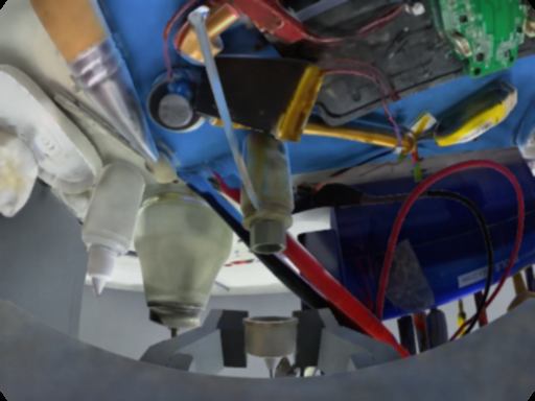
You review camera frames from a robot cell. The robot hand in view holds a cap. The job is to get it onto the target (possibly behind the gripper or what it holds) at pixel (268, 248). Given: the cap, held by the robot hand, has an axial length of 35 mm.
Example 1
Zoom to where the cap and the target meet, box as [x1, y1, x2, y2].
[220, 181, 440, 401]
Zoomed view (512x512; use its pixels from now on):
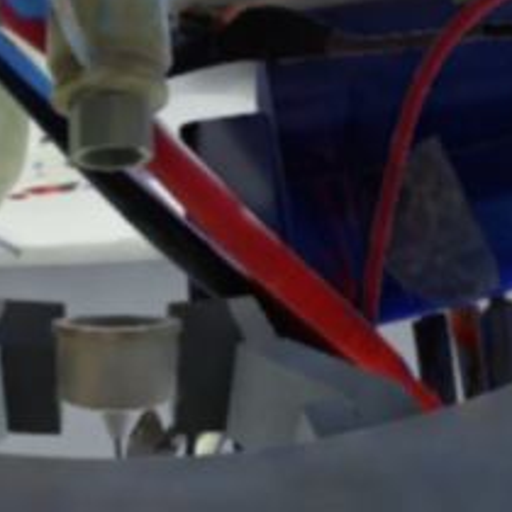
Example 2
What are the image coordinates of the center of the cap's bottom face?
(116, 321)
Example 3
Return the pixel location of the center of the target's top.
(112, 158)
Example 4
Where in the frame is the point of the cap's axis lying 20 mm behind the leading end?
(117, 441)
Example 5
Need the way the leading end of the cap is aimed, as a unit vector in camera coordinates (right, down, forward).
[-0.01, -0.92, 0.39]
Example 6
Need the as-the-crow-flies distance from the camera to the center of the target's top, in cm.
8.6 cm
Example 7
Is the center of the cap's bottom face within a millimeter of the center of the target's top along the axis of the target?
no
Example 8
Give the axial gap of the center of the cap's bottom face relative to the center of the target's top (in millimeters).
26.3 mm
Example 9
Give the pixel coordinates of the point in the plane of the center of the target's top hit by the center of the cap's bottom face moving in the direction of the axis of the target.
(111, 161)
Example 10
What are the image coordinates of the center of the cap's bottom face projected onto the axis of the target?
(117, 321)
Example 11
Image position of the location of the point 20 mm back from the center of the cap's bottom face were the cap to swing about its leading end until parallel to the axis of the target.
(120, 445)
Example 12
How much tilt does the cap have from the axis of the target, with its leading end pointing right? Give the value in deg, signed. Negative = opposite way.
1
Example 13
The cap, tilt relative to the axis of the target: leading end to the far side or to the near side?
near side
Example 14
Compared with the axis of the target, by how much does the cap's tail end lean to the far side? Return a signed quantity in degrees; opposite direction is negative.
7
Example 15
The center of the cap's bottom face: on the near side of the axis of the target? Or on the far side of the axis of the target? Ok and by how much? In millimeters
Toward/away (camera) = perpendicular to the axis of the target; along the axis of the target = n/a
far side, 1.9 mm
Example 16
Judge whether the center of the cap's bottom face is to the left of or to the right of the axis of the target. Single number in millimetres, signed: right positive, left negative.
-0.2
